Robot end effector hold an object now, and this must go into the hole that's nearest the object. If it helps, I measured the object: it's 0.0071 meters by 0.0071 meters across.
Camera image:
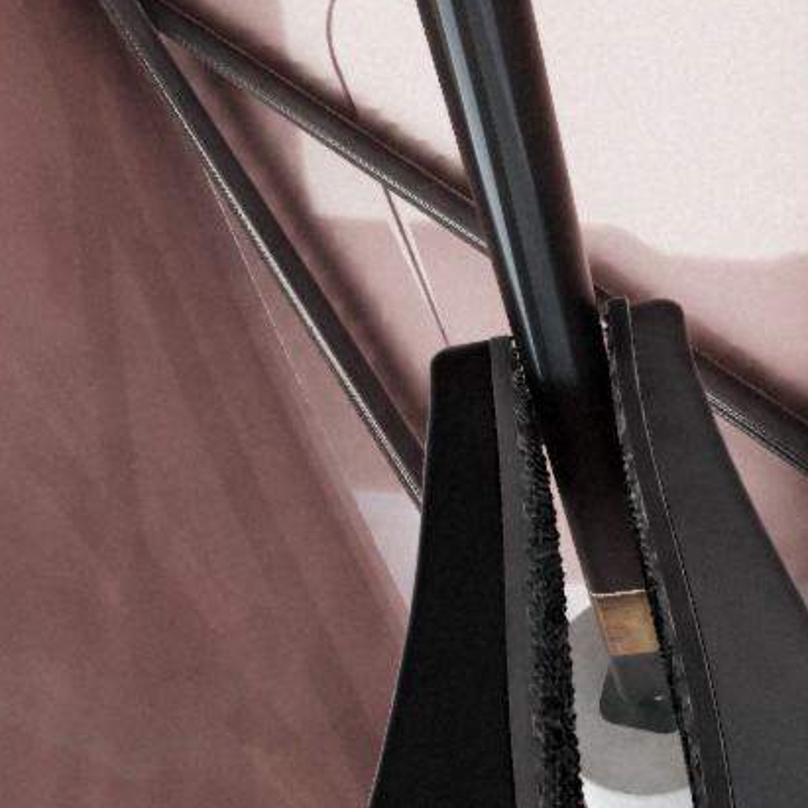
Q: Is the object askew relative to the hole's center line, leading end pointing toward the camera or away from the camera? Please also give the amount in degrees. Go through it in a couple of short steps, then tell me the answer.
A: If it were straight, the object would be seen about 23° from end-on
It's seen about 18° from end-on
Its tail end leans 23 - 18 = 5° toward the camera, so its leading end points away from the camera
Answer: Away, 5°
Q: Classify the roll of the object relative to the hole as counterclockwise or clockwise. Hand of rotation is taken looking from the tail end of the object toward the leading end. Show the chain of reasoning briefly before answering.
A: Across its leading end, its midline runs from x=617, y=676 to x=671, y=670
Matched to the hole, that would run from x=618, y=667 to x=671, y=679
So it's rolled about 19° counterclockwise
Answer: Counterclockwise
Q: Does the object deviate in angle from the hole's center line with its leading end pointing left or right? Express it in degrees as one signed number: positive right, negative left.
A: -2
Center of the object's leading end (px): x=644, y=673
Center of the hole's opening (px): x=647, y=686
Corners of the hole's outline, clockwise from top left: x=616, y=637, x=700, y=653, x=680, y=737, x=594, y=720
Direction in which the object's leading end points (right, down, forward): [0.12, 0.52, 0.85]
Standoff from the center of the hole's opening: 3.4 mm
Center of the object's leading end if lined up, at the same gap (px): x=643, y=676
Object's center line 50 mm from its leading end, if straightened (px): x=571, y=488
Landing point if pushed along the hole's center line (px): x=648, y=682
